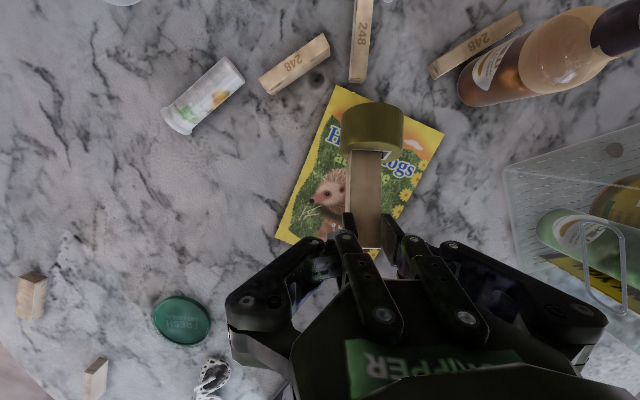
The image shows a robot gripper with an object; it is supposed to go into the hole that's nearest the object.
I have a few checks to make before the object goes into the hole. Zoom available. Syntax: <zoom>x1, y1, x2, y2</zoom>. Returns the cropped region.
<zoom>300, 130, 440, 270</zoom>
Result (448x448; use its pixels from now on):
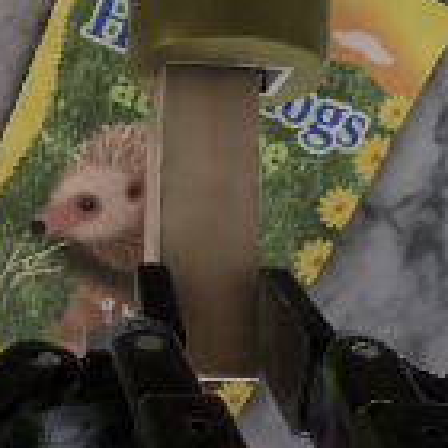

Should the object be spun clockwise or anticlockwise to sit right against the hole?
anticlockwise

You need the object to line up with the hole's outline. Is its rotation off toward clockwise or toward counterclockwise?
It's off toward clockwise.

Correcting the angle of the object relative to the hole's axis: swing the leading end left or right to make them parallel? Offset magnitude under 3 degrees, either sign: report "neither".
right

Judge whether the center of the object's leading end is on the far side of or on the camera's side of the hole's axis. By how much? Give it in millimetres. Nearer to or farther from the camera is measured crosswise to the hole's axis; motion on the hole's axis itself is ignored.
Can't tell exactly from this view: probably between 6.0 mm to the camera's side and 4.0 mm to the far side. A closer look or another angle would help.

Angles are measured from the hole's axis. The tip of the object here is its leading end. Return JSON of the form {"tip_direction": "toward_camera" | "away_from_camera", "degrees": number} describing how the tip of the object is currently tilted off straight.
{"tip_direction": "away_from_camera", "degrees": 4}

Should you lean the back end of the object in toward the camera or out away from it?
away

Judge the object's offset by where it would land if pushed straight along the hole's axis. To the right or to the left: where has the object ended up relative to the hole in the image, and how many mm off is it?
To the left, 5.0 mm

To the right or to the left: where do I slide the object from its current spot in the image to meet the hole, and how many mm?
To the right, 5.0 mm

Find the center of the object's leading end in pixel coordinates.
(203, 79)

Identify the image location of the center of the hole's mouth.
(223, 78)

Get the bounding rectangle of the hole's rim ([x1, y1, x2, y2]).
[168, 61, 283, 93]

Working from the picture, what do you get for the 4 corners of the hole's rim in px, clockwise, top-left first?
(177, 61), (283, 69), (265, 93), (168, 86)

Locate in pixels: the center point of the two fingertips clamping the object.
(205, 303)

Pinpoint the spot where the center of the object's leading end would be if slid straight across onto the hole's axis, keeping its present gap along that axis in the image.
(223, 83)

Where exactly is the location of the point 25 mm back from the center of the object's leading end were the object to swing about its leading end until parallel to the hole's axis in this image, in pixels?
(198, 173)

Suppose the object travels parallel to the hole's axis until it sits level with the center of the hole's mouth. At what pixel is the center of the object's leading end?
(204, 74)
